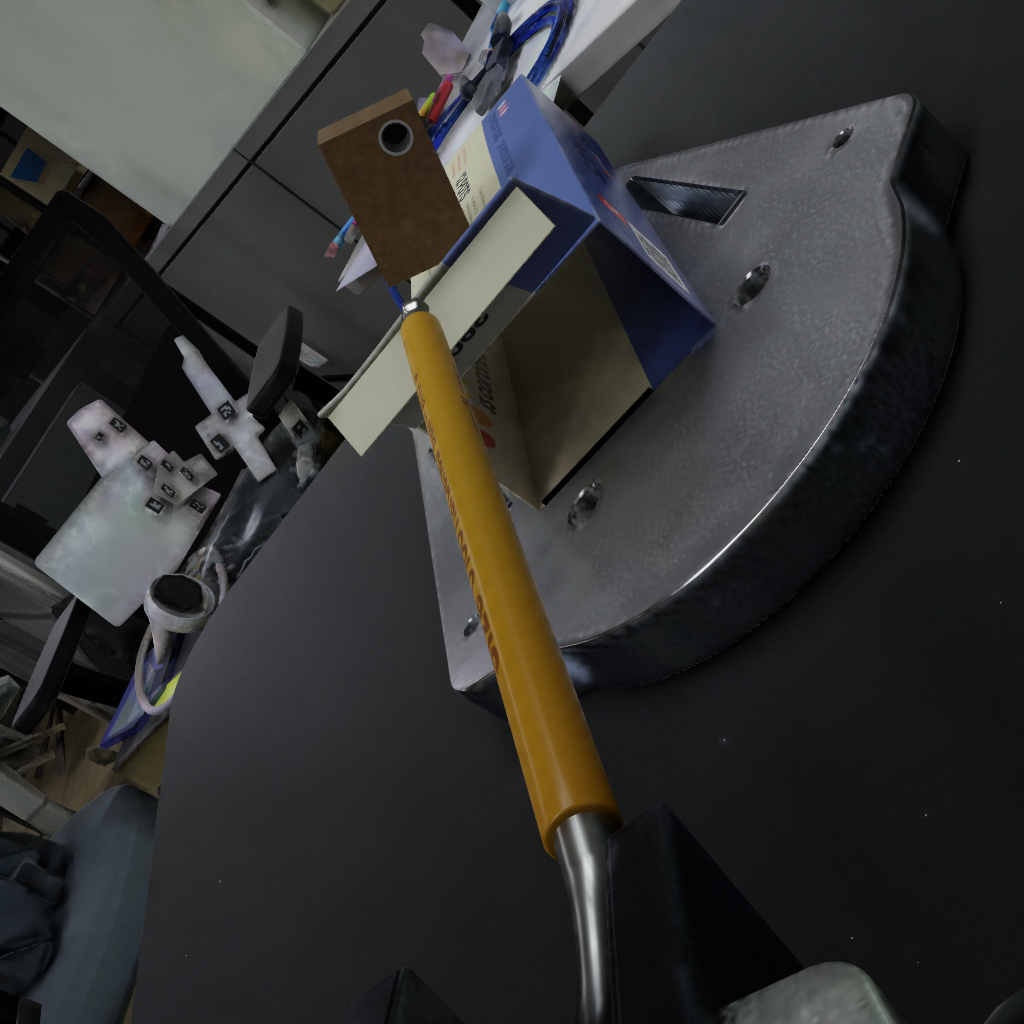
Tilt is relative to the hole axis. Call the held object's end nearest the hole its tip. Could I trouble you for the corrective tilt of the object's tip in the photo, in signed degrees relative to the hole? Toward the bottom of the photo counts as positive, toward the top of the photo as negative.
+3.6°
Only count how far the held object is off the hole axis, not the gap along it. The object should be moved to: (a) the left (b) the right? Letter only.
b
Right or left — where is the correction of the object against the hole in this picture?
Right
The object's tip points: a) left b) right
a
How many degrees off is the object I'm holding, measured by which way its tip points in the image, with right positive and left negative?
-2.3°
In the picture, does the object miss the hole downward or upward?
It misses downward in the picture.
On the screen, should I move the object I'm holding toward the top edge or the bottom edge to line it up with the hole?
top
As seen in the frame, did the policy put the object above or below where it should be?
Below
